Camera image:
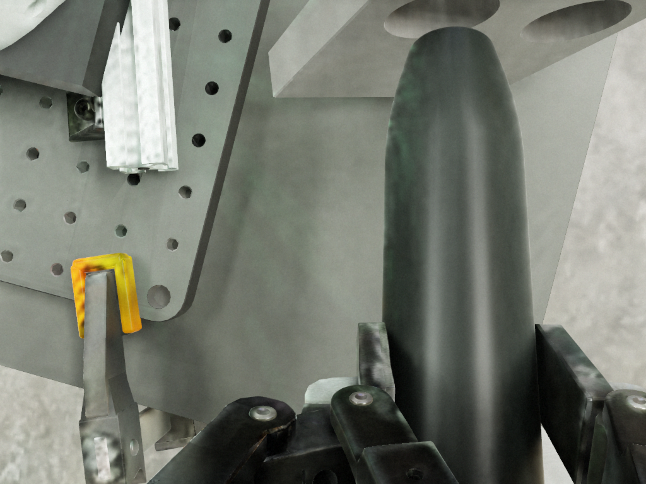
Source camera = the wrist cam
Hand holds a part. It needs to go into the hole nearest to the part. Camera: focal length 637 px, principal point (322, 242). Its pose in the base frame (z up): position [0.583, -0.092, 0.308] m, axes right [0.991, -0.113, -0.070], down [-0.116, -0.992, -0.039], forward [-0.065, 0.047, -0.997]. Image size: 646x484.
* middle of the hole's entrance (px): (441, 16)
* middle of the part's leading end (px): (450, 48)
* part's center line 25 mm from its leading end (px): (452, 123)
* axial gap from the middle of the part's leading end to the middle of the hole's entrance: 12.2 mm
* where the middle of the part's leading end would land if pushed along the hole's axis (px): (445, 9)
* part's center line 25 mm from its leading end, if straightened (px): (460, 130)
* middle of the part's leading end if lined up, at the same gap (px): (445, 54)
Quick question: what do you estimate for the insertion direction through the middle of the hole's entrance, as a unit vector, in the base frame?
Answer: [0.00, 1.00, 0.00]
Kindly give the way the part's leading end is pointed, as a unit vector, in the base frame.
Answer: [0.13, 0.96, -0.26]
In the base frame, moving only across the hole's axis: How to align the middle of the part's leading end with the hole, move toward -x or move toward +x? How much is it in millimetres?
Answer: 0.8 mm -x
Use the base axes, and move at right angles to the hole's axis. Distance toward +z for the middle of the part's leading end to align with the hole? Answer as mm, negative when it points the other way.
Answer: -5.1
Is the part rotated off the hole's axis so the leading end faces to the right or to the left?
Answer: right
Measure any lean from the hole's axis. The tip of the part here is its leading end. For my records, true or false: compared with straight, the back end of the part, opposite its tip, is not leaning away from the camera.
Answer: True
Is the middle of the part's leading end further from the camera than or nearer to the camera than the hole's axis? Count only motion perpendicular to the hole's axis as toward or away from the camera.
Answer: nearer
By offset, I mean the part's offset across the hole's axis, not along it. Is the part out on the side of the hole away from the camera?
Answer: No
